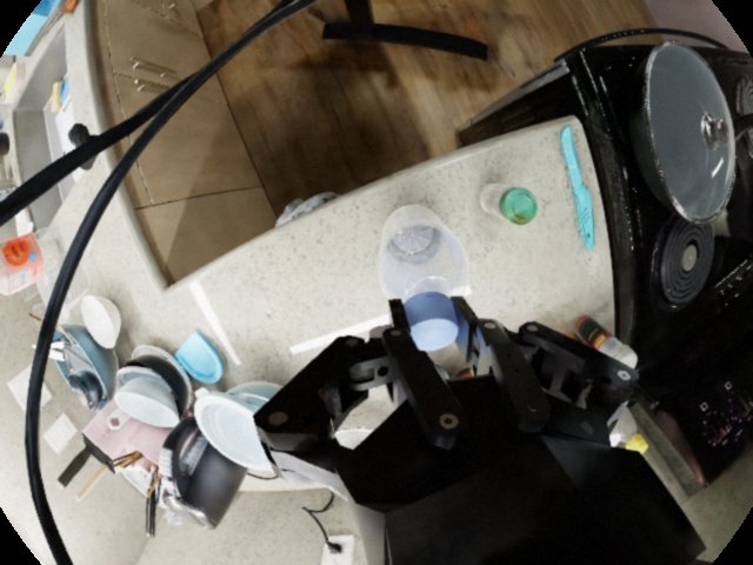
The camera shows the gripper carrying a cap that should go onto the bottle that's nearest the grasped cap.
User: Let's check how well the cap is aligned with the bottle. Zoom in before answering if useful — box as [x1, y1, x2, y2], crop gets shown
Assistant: [360, 250, 480, 370]
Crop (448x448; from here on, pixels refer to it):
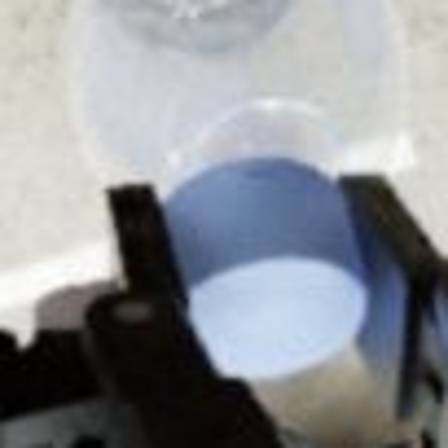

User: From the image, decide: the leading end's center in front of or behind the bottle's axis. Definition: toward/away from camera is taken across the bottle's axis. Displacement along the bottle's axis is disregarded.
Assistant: In front

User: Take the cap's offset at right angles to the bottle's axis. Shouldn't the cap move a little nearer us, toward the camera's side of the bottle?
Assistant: No

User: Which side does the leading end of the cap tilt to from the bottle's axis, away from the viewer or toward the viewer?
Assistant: Toward

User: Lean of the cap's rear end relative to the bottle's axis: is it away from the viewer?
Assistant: Yes
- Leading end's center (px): [249, 225]
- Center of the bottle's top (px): [276, 216]
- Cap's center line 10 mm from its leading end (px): [259, 277]
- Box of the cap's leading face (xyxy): [150, 156, 345, 286]
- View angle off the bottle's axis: 26 degrees
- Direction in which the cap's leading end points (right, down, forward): [-0.04, -0.69, 0.72]
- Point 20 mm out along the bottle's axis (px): [292, 271]
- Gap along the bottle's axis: 14.9 mm
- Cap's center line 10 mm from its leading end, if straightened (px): [255, 255]
